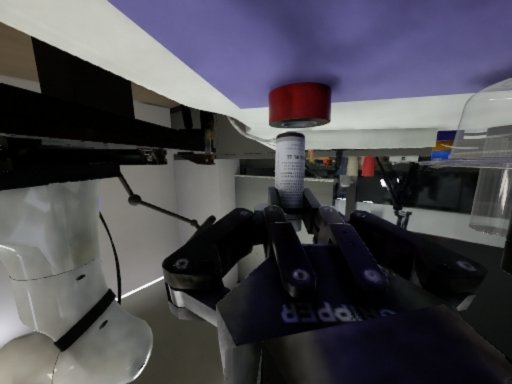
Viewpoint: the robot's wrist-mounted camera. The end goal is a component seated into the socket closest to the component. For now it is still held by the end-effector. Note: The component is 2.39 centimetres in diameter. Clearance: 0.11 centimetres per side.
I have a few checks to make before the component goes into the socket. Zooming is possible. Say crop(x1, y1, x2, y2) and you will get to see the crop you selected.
crop(210, 90, 370, 250)
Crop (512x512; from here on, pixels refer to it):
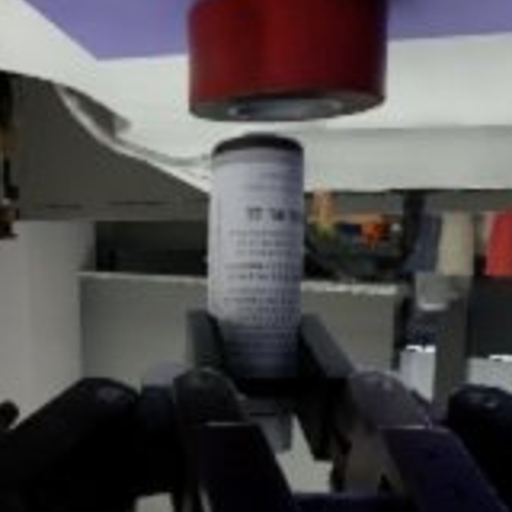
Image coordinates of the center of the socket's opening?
(284, 109)
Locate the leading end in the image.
(257, 146)
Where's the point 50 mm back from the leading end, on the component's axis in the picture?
(253, 339)
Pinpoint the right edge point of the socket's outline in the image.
(336, 107)
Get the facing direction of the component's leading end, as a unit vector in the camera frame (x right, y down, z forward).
[0.02, -1.00, -0.01]
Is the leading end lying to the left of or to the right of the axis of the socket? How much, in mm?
Left, 6.9 mm
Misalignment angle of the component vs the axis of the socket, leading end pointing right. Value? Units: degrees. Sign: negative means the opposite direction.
0.4
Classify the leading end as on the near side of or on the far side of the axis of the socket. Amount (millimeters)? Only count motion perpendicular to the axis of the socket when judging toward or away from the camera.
Hard to tell from this view: somewhere between 29.0 mm to the near side and 6.0 mm to the near side. A closer look or another angle would help.
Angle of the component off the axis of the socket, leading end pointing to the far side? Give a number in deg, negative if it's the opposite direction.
9.6
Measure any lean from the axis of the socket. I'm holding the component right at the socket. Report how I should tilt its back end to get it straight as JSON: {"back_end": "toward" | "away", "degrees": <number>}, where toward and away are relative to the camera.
{"back_end": "away", "degrees": 9.6}
